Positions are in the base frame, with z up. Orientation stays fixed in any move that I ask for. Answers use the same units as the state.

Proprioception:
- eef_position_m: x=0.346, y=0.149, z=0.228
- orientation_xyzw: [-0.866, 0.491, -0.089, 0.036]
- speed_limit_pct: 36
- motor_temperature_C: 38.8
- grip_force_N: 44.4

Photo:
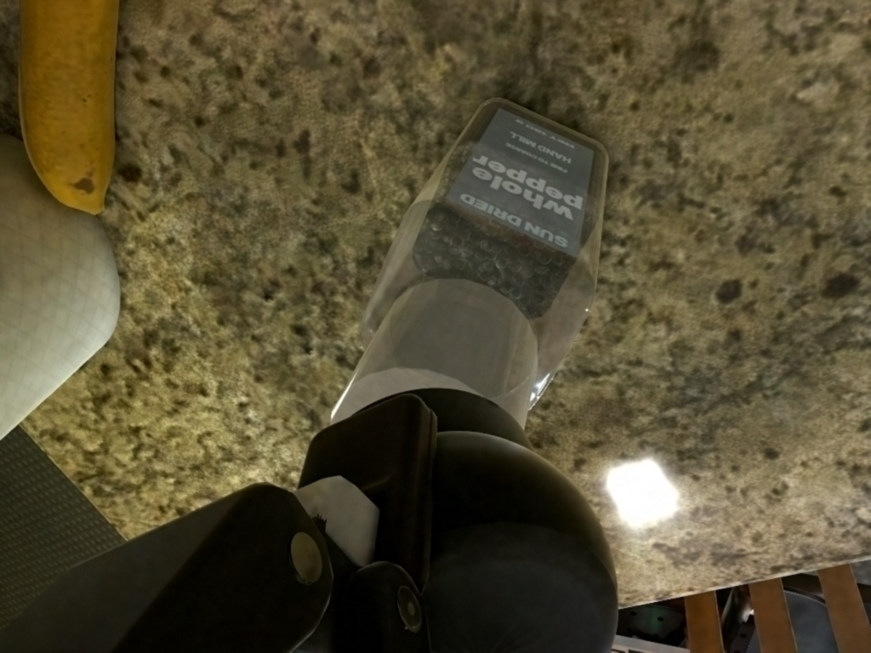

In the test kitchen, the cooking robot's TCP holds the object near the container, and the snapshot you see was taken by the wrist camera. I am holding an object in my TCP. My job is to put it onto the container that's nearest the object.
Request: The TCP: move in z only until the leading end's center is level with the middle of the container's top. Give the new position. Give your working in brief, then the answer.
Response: Now at x=0.346, y=0.149, z=0.228
Move by x=0.000, y=0.000, z=-0.014
x: 0.346 + 0.000 = 0.346
y: 0.149 + 0.000 = 0.149
z: 0.228 - 0.014 = 0.214
=> x=0.346, y=0.149, z=0.214
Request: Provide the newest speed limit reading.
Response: 36%
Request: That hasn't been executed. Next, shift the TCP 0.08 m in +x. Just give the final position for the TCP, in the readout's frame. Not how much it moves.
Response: x=0.426, y=0.149, z=0.228
